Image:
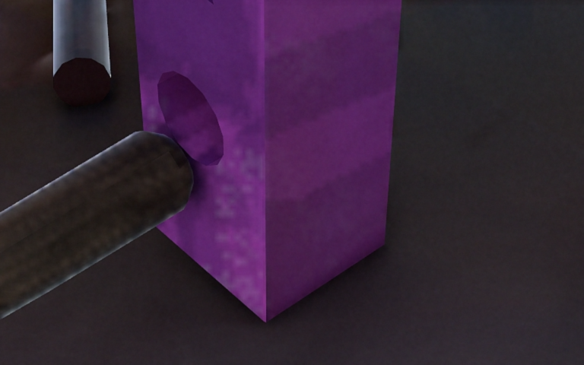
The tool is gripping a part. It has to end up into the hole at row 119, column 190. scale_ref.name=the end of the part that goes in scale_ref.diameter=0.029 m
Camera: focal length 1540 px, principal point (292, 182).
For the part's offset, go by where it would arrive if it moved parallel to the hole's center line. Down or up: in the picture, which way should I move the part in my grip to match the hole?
up

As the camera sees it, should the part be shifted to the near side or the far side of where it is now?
the near side

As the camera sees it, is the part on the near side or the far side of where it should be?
the far side
